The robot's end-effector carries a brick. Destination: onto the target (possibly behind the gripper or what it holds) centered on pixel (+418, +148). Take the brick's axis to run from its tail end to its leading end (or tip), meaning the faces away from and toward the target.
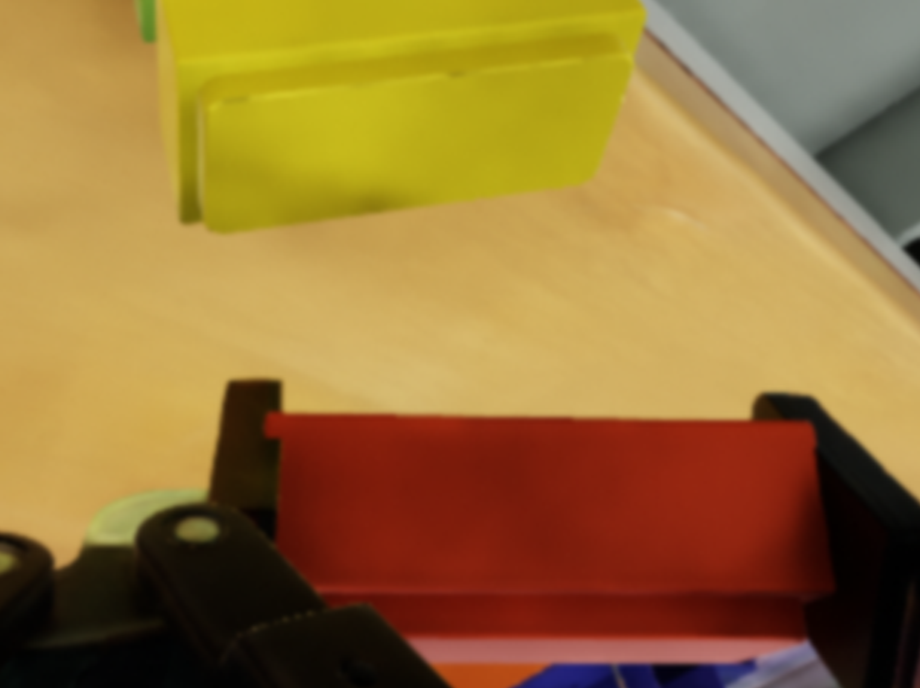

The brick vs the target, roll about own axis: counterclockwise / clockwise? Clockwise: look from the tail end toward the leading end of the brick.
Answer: counterclockwise

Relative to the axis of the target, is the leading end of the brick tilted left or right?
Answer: right

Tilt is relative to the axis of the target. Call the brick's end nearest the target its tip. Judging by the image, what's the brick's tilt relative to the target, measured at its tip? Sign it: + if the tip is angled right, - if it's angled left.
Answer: 17°

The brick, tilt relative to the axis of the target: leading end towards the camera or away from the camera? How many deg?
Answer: towards, 10 degrees

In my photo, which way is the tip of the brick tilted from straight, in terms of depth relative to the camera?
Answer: Toward the camera

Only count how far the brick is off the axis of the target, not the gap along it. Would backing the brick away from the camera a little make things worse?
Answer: Yes

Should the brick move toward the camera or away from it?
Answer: toward

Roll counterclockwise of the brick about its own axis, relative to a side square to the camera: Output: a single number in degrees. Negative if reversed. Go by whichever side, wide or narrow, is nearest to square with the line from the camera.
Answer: -12

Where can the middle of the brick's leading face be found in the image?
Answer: (517, 450)

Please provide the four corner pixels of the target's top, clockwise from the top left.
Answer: (202, 102), (642, 52), (595, 185), (202, 239)

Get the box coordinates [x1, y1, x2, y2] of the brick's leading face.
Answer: [261, 411, 814, 482]

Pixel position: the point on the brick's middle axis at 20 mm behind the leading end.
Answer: (527, 617)

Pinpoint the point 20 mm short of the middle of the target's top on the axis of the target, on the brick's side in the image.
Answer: (462, 263)

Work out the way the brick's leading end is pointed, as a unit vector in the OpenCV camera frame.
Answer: [0.00, -0.89, 0.45]

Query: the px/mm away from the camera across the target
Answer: 4.7

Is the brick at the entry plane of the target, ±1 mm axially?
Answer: no

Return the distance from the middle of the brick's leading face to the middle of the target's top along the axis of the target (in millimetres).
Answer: 38.9 mm

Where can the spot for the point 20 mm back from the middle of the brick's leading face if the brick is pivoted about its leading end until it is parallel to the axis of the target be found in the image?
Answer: (573, 601)

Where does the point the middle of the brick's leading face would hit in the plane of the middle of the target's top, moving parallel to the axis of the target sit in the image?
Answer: (430, 216)
